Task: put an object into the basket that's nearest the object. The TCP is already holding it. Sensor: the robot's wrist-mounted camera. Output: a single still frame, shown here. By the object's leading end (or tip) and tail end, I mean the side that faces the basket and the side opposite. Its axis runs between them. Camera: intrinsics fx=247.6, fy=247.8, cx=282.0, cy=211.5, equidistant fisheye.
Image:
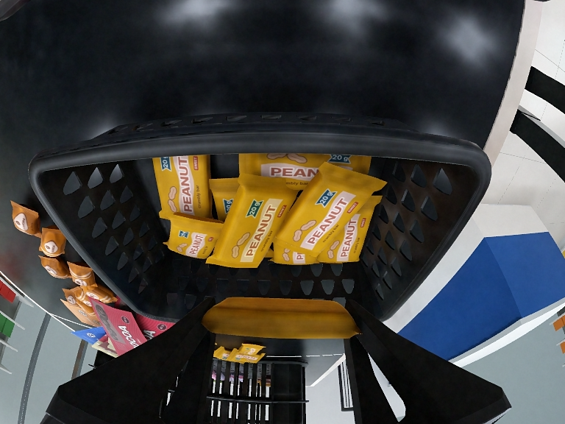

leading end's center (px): (281, 303)
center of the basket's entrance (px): (245, 282)
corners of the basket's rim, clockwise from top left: (29, 173), (489, 168), (379, 323), (144, 316)
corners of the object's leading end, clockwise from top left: (208, 306), (227, 294), (335, 297), (353, 310)
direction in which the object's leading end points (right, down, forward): [0.03, -0.98, 0.19]
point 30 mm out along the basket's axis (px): (240, 341)
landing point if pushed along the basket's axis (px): (281, 271)
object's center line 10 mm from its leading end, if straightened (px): (281, 325)
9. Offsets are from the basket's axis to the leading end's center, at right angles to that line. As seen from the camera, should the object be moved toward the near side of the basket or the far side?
far
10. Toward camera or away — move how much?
12.0 mm away from the camera.
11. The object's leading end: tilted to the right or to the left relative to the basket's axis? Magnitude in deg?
1.2° left
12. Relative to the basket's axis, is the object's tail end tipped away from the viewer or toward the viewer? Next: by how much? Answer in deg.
34.6° away
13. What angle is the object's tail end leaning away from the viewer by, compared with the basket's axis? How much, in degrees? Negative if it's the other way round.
34.6
